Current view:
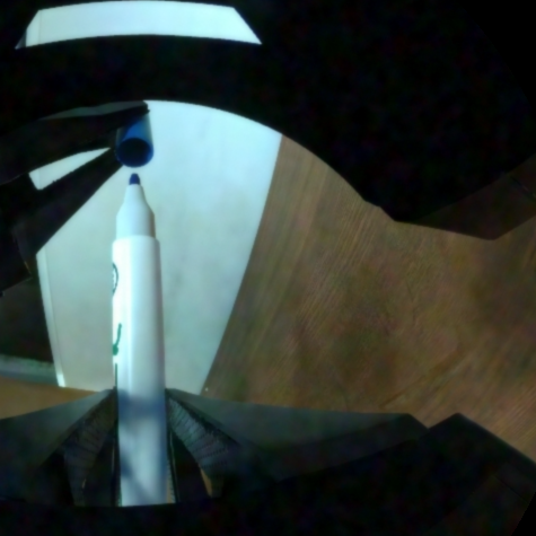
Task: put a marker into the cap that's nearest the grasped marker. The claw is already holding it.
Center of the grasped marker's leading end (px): (134, 173)
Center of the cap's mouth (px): (134, 152)
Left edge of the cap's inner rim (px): (117, 152)
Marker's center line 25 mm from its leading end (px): (135, 236)
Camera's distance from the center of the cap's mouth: 12.4 cm
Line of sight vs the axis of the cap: 30°
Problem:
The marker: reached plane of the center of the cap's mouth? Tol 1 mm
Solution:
No
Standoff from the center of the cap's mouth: 15 mm
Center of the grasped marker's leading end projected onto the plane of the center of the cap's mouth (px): (134, 153)
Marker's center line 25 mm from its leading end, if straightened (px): (134, 219)
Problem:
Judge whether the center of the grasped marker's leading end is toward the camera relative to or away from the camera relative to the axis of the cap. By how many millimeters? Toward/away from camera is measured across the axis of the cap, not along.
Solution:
Away, 1 mm
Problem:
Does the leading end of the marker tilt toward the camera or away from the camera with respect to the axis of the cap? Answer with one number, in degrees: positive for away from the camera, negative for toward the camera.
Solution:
-22
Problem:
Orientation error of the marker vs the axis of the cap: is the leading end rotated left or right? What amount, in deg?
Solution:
Left, 1°
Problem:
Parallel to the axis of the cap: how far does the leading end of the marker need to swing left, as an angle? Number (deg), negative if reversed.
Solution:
-1
